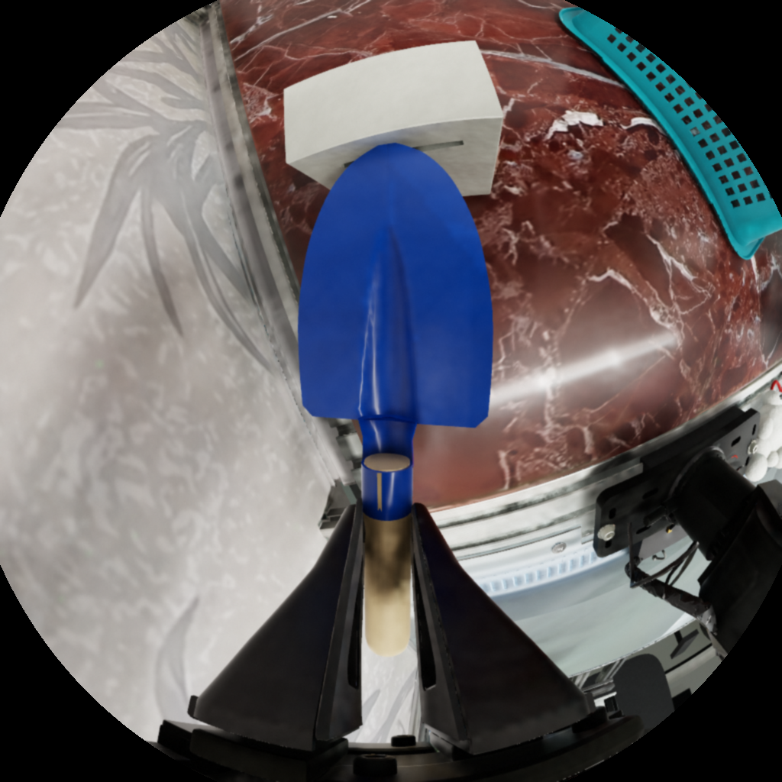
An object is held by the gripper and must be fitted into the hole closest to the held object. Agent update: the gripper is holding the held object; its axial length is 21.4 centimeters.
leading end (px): (387, 144)
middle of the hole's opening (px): (401, 152)
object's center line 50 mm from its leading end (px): (387, 278)
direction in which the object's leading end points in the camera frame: [0.00, -0.98, -0.18]

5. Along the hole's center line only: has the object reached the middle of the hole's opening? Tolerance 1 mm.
yes
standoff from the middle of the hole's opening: 0.5 mm

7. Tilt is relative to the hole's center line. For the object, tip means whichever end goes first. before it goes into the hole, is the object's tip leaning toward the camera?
no

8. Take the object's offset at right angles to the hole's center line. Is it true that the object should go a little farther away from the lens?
Yes

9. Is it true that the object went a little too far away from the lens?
No

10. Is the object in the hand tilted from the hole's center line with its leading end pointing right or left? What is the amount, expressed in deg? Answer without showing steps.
right, 6°

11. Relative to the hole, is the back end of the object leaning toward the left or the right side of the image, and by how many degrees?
Toward the left side, 6 degrees
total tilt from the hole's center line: 9°
